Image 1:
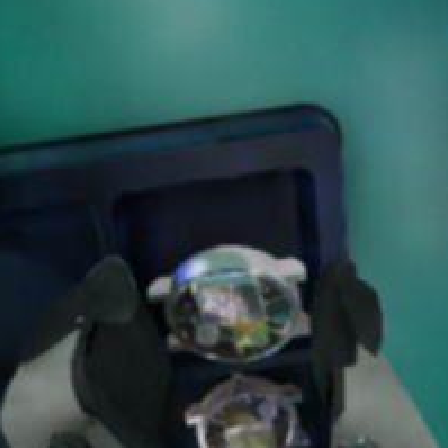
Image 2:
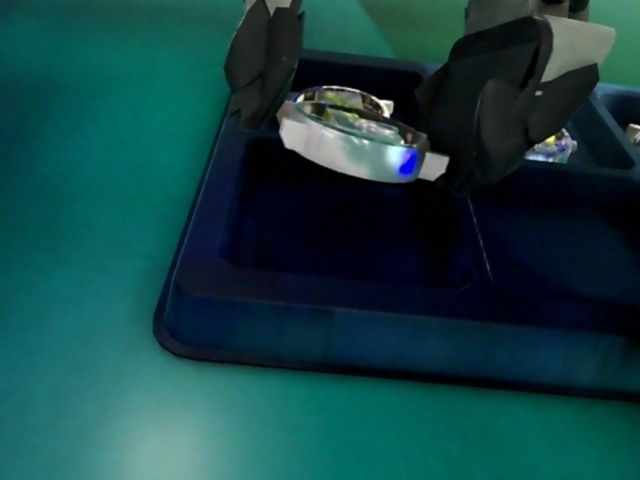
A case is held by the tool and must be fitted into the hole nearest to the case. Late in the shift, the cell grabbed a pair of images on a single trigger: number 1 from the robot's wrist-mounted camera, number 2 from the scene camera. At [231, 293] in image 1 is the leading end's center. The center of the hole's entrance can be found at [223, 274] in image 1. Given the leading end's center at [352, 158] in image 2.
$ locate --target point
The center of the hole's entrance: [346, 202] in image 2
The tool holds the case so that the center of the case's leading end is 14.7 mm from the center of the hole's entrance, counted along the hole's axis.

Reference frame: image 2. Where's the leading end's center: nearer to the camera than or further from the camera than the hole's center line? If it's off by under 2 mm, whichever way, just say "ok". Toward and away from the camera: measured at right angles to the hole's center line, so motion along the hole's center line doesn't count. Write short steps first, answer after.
Image 2: leading end at [352, 158], hole at [346, 202]
Image 1: leading end at [231, 293], hole at [223, 274]
Let g be the gap along the axis, d the offset away from image 2's camera, and s the offset to the right in image 2
s ≈ -0.5 mm
In image 2 it looks 11.4 mm out along the axis: 0.83 g + 0.56 d = 11.4
In image 1 it looks 5.5 mm out along the axis: 0.45 g + 0.87 d - 0.2 s = 5.5
Solving: g = 14.7 mm, d = -1.4 mm
Answer: ok
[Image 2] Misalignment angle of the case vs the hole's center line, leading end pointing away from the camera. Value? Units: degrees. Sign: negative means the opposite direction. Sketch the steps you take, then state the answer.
Leading end at [352, 158]
10 mm back along its center line: [362, 121]
If it were straight, that would be at [357, 124]
The difference has a component of 4.8 px further from the camera
At about 1.81 px/mm, that's 4.8 / 1.81 = 2.7 mm
Its back end leans asin(2.7 / 10) = 16° that way, so its leading end points nearer to the camera
Answer: -16
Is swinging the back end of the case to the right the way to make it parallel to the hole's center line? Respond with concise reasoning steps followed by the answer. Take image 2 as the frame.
Leading end at [352, 158]
10 mm back along its center line: [362, 121]
If it were straight, that would be at [357, 124]
The difference has a component of 4.9 px to the right
At about 3.97 px/mm, that's 4.9 / 3.97 = 1.2 mm
Its back end leans asin(1.2 / 10) = 7° that way, so its leading end points to the left
Answer: no
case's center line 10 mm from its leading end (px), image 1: [232, 319]
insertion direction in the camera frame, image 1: [-0.07, -0.27, 0.96]
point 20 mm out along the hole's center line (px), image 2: [357, 138]
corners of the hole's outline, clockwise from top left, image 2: [249, 135], [442, 156], [475, 290], [216, 264]
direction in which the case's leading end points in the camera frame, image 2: [-0.25, 0.89, 0.38]
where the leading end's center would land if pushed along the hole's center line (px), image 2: [344, 205]
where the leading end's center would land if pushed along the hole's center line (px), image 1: [225, 270]
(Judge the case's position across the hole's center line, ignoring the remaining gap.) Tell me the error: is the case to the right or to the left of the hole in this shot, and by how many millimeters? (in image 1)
To the right, 0.8 millimeters
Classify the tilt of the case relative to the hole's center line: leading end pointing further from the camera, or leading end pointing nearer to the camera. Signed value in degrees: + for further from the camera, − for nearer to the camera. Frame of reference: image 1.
-13
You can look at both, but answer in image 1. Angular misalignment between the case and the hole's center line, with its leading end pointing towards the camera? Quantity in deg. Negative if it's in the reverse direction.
13
